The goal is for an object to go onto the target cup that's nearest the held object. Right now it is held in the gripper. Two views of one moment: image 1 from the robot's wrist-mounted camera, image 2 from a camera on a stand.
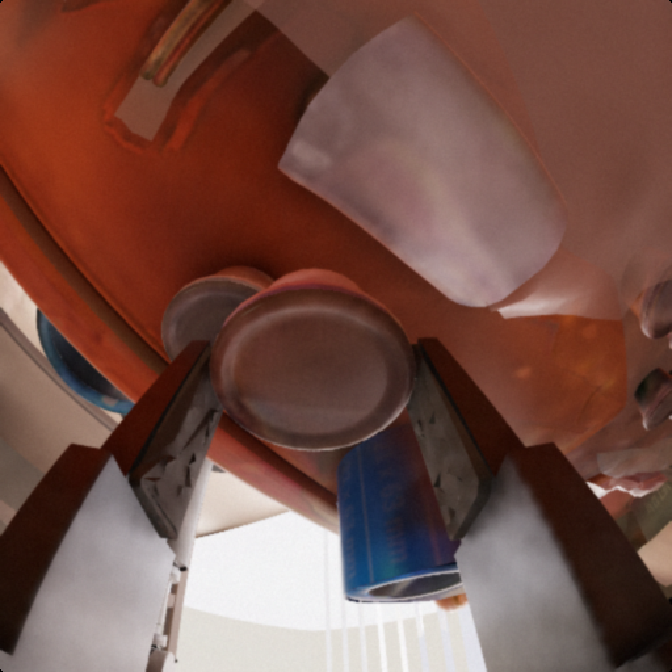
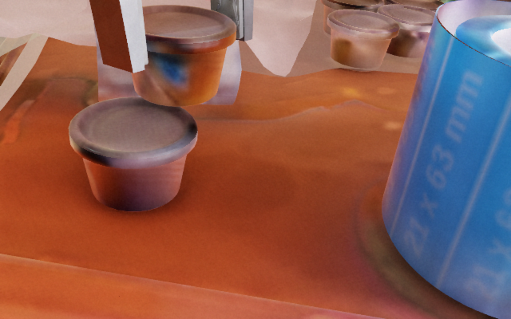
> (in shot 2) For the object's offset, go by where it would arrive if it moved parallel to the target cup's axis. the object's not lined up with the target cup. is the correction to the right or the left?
to the left

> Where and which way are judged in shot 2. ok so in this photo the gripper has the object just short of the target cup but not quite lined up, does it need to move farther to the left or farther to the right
farther to the left

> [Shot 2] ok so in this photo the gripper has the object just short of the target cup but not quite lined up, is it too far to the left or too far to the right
too far to the right

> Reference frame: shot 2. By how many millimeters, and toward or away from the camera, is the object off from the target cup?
23.2 mm away from the camera.

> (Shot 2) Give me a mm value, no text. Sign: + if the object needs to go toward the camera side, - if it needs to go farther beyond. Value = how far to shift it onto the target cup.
23.2
